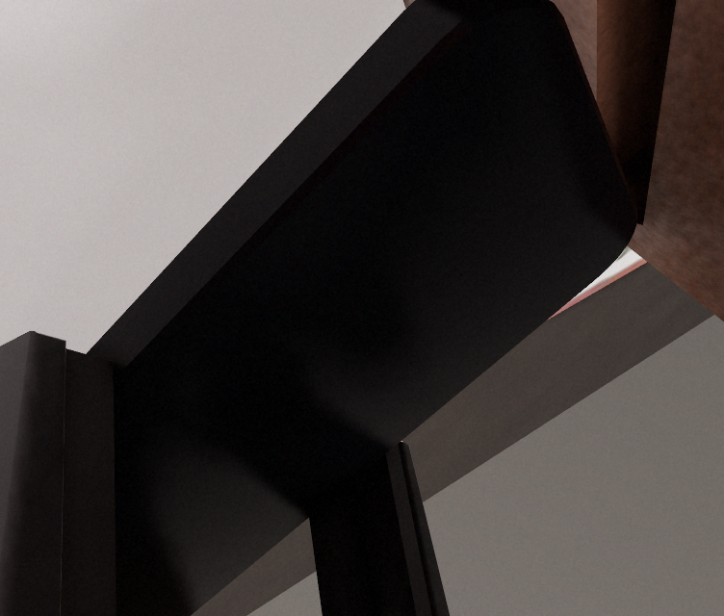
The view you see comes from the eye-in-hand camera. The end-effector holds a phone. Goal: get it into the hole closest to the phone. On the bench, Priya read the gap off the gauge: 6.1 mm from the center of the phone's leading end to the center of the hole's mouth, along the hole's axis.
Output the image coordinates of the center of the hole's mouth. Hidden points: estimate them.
[627, 85]
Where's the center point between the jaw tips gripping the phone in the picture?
[228, 356]
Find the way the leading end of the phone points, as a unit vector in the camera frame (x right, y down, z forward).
[0.69, -0.67, -0.28]
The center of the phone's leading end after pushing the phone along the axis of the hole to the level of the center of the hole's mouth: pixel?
[624, 91]
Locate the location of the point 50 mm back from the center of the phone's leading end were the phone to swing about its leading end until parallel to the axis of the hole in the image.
[332, 341]
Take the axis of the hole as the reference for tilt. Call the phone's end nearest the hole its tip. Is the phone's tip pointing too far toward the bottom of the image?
No
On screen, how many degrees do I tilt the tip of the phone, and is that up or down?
2.0°, down
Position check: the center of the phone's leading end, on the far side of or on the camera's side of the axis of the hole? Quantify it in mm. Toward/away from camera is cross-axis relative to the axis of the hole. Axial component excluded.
far side, 2 mm
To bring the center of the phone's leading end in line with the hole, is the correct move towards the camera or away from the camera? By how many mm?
towards, 2 mm
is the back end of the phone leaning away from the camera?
yes
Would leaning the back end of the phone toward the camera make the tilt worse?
No
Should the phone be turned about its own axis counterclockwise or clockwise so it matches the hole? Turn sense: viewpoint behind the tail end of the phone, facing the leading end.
clockwise
